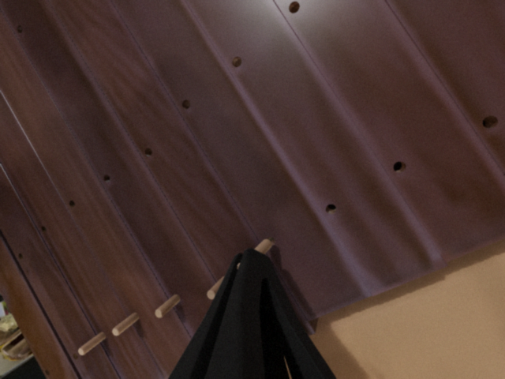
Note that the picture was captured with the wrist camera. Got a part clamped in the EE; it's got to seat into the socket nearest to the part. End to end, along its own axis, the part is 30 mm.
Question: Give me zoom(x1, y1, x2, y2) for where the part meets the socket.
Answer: zoom(230, 190, 330, 290)
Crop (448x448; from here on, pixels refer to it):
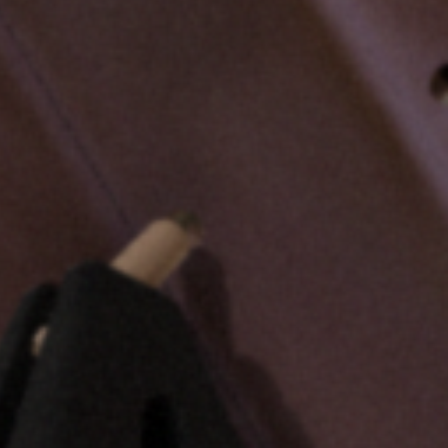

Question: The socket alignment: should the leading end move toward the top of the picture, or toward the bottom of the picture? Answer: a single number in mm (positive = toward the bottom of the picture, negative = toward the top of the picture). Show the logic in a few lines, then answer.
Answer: Leading end at [170, 238], socket at [183, 229]
Gap along the axis ≈ 8.2 mm
Pushed straight in, it lands at [188, 218]
Its miss has a component of 11.5 px toward the top of the picture
Scale that way ≈ 7.54 px/mm
Offset = 11.5 / 7.54 = 1.5 mm
So: 1.5

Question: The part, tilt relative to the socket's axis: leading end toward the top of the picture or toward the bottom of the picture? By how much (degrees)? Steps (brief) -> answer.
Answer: Leading end at [170, 238]
10 mm back along its center line: [135, 273]
If it were straight, that would be at [146, 266]
The difference has a component of 8.8 px toward the bottom of the picture
At about 8.36 px/mm, that's 8.8 / 8.36 = 1.1 mm
Its back end leans asin(1.1 / 10) = 6° that way, so its leading end points toward the top of the picture
So: Up, 6°
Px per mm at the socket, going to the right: 7.5
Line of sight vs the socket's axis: 24°
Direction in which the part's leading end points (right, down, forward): [0.44, -0.23, 0.87]
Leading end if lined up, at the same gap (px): [165, 250]
